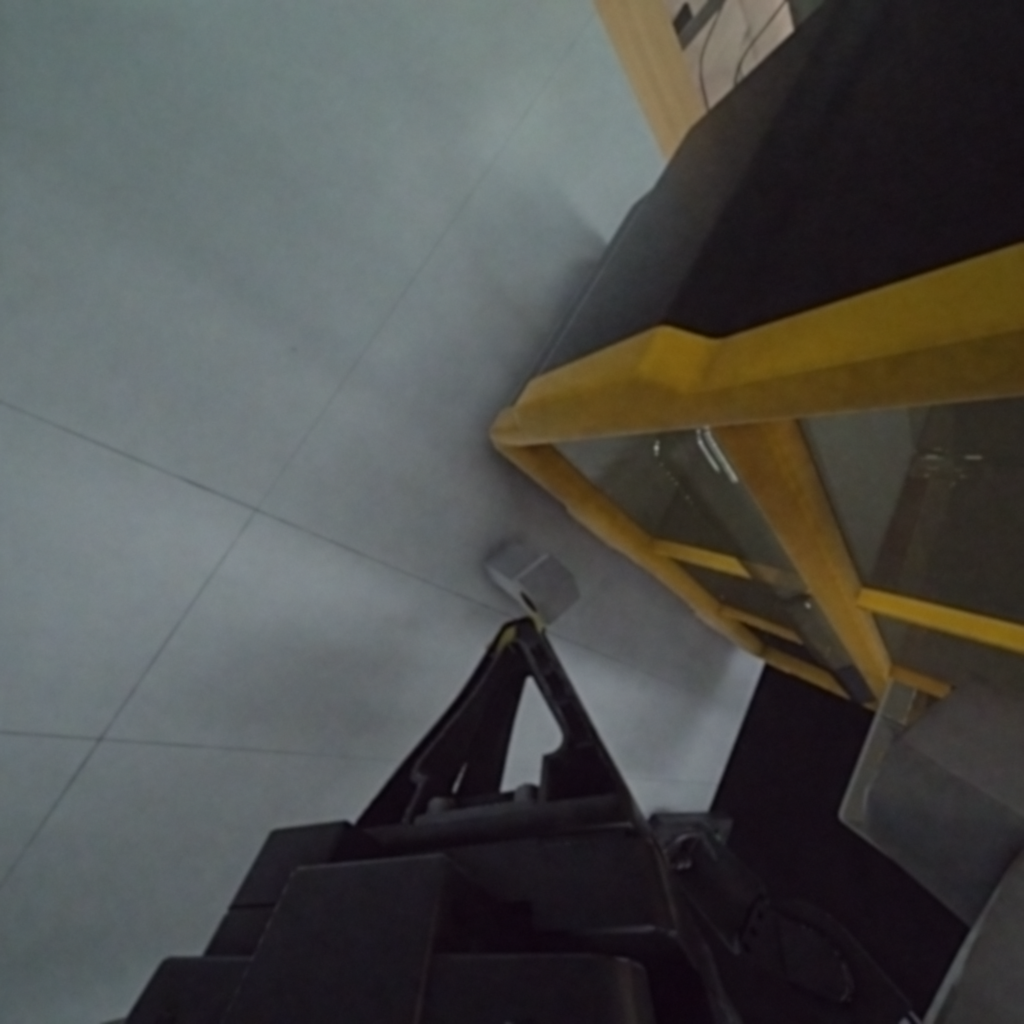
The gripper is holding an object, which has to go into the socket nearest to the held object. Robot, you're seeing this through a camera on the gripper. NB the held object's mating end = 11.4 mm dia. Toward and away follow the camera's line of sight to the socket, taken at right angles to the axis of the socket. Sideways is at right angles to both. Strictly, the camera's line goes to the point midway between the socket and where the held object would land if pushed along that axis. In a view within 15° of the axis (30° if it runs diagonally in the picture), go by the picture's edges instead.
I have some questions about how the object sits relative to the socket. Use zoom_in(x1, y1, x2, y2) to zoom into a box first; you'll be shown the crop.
zoom_in(510, 560, 610, 660)
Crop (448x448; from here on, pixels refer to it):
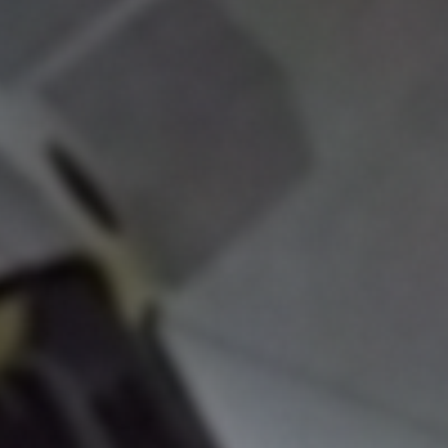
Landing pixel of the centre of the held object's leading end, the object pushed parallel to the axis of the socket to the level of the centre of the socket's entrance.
(144, 251)
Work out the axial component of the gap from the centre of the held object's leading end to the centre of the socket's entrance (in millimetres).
2.2 mm
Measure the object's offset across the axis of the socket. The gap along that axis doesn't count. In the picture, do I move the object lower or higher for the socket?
Move it higher in the picture.
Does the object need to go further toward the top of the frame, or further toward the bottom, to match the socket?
Further toward the top
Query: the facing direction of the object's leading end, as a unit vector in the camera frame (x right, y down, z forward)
[0.77, -0.54, 0.34]
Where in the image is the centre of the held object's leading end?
(127, 266)
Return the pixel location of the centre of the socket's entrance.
(81, 189)
